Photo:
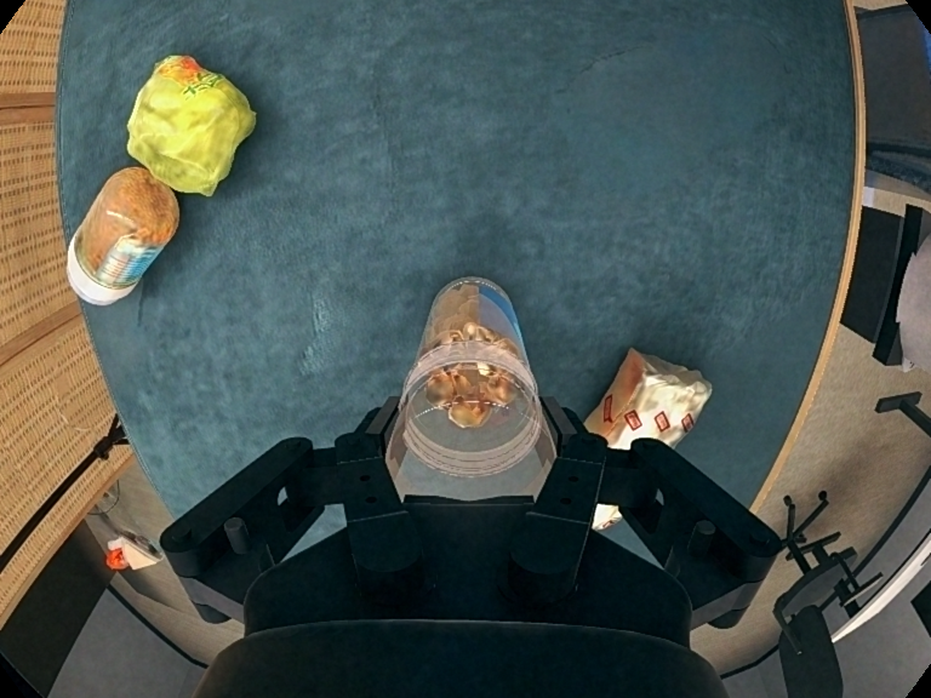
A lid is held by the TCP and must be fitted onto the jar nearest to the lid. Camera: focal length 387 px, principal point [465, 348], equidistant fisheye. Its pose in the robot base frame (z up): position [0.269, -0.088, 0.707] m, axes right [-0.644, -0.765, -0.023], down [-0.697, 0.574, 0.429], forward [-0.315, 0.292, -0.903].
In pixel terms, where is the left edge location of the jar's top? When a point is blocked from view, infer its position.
[396, 422]
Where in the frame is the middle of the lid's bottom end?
[471, 448]
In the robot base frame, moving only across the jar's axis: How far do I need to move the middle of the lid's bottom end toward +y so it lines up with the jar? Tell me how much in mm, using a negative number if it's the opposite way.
+0.3
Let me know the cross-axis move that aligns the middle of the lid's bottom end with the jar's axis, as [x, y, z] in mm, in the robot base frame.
[0.7, 0.3, 0.0]
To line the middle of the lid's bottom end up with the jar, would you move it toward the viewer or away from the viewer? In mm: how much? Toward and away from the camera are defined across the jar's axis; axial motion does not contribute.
0.3 mm toward
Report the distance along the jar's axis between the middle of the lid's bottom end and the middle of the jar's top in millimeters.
13.3 mm
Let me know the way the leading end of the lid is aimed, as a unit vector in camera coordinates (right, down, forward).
[0.01, -0.34, 0.94]
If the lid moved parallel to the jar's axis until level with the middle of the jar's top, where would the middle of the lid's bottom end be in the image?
[471, 425]
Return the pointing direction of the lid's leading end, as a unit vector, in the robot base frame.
[-0.07, 0.07, -1.00]
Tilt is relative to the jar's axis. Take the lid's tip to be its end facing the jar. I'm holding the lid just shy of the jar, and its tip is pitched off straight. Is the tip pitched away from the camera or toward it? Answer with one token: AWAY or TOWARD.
AWAY
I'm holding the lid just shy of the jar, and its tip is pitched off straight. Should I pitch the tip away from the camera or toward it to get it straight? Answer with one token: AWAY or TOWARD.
TOWARD
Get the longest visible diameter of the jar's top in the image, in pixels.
147
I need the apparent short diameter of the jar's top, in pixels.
118
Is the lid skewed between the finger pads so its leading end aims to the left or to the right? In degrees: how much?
1 degree left
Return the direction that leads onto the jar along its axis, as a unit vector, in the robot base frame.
[0.00, 0.00, -1.00]
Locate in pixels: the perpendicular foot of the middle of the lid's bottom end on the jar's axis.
[469, 447]
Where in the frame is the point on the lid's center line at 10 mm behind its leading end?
[471, 466]
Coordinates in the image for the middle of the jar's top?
[469, 425]
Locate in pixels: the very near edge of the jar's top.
[471, 358]
